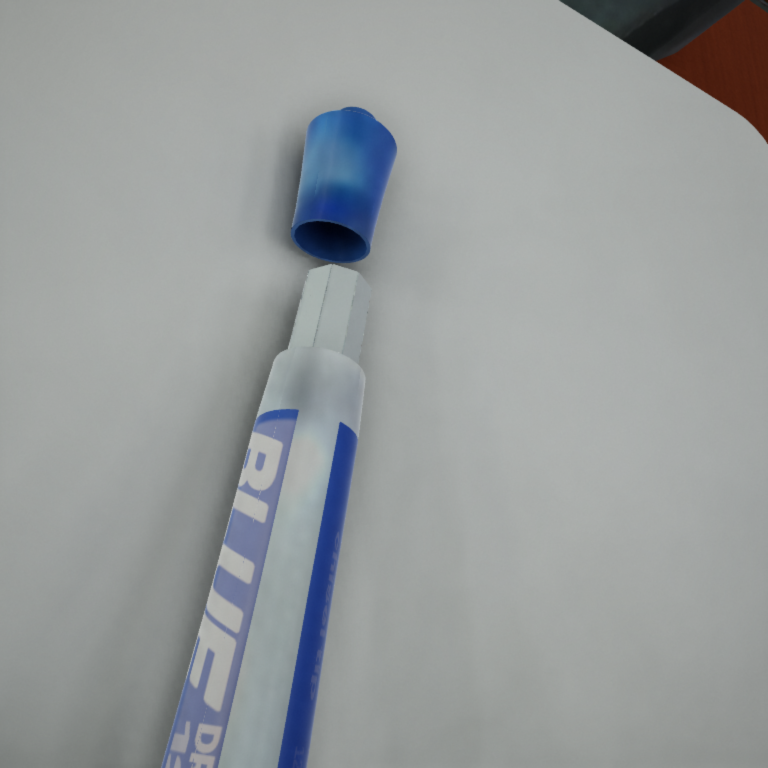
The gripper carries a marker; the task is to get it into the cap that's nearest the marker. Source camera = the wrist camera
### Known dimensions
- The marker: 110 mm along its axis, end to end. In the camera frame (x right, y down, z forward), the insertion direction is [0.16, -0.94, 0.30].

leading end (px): [337, 287]
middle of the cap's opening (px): [330, 242]
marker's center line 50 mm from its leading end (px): [280, 552]
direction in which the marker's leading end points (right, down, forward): [0.13, -0.85, 0.50]
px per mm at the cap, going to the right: 5.2
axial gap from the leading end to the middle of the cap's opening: 0.0098 m
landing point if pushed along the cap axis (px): [347, 242]
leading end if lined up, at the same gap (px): [320, 287]
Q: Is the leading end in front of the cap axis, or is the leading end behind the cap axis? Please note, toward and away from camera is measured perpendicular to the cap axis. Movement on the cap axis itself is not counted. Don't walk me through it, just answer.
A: in front
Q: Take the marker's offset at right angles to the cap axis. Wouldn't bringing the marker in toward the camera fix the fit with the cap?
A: No
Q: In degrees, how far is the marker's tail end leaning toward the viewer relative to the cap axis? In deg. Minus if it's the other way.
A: 12.6
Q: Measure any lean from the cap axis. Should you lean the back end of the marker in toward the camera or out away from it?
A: away
